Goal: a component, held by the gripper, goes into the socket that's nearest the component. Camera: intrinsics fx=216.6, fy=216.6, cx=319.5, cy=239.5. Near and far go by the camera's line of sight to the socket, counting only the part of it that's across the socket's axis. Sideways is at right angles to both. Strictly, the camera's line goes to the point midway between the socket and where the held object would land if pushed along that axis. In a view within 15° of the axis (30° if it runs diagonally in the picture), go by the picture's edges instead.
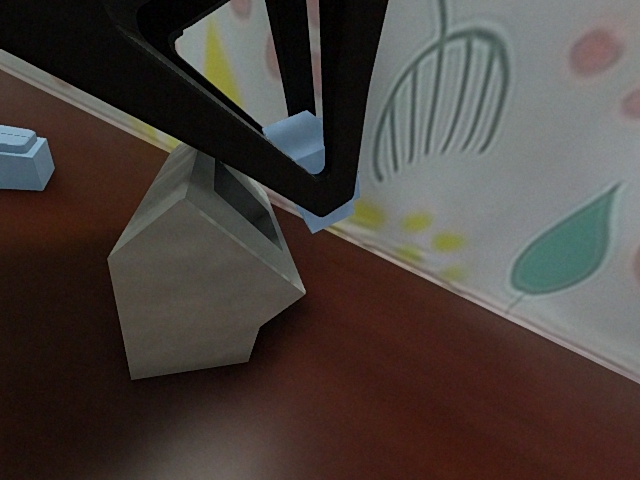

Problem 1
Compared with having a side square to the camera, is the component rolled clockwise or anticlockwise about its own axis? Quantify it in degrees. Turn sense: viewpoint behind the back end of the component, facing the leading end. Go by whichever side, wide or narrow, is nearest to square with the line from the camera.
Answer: anticlockwise, 32.3°
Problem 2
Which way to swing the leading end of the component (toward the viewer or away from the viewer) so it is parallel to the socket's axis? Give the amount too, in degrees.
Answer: away, 7.1°
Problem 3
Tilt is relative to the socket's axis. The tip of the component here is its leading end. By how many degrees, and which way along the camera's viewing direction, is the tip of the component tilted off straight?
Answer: 7.1° toward the camera
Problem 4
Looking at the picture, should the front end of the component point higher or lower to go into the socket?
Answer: lower
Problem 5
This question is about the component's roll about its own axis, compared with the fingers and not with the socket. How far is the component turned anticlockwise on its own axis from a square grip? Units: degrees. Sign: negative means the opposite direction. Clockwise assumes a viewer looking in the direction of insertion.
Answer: 6.4
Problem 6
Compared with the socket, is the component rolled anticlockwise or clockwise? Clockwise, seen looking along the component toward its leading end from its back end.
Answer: anticlockwise
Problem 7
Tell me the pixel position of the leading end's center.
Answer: (287,182)
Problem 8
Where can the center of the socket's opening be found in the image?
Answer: (248,203)
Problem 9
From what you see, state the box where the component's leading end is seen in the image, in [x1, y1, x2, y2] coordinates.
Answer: [261, 128, 312, 234]
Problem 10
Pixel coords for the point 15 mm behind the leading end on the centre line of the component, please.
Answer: (321,166)
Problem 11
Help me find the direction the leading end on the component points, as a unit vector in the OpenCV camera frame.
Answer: [-0.89, 0.44, -0.11]
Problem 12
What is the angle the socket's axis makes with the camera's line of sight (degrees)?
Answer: 76.8°
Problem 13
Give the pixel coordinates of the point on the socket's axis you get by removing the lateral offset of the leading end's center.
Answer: (283,177)
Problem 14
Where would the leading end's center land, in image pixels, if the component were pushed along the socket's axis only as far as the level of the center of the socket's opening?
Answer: (253,208)
